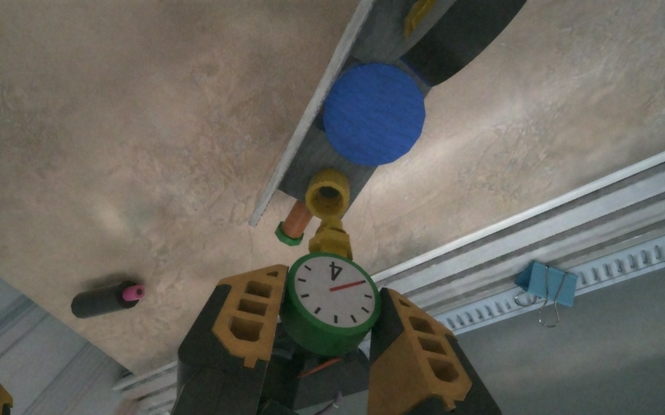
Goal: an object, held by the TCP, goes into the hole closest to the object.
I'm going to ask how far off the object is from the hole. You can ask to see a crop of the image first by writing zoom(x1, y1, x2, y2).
zoom(260, 160, 400, 300)
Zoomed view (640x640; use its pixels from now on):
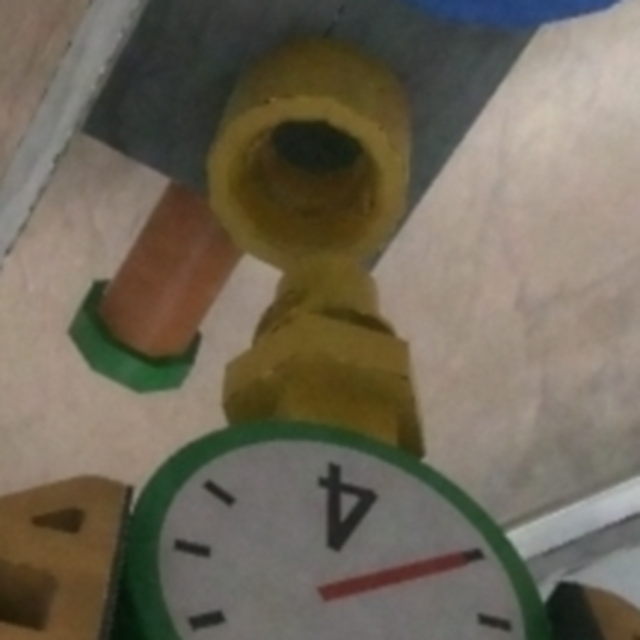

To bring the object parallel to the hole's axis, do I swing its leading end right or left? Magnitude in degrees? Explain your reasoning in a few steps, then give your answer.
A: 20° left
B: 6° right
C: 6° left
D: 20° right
Leading end at (327, 289)
50 mm back along its center line: (322, 560)
If it were straight, that would be at (288, 521)
The difference has a component of 41.9 px right
At about 8.81 px/mm, that's 41.9 / 8.81 = 4.8 mm
Its tail end leans asin(4.8 / 50) = 6° that way, so its leading end points left
So: B

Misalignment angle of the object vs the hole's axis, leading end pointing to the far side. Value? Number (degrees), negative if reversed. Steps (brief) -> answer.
If it were straight, the object would be seen about 32° from end-on
It's seen about 38° from end-on
Its tail end leans 38 - 32 = 6° to the far side, so its leading end points to the near side
So: -6

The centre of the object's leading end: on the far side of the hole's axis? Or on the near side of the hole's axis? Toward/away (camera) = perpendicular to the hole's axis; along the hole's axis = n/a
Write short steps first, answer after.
Leading end at (327, 289), hole at (305, 188)
Gap along the axis ≈ 10.2 mm
Pushed straight in, it lands at (333, 253)
Its miss has a component of 58.6 px to the far side
Scale that way ≈ 5.89 px/mm
Offset = 58.6 / 5.89 = 9.9 mm
So: far side

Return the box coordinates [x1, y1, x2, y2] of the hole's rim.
[232, 120, 380, 252]

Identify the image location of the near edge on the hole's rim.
(318, 121)

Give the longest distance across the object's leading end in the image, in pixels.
101 px

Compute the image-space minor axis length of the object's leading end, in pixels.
79 px

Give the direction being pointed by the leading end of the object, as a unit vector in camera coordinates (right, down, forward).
[0.01, -0.58, 0.82]
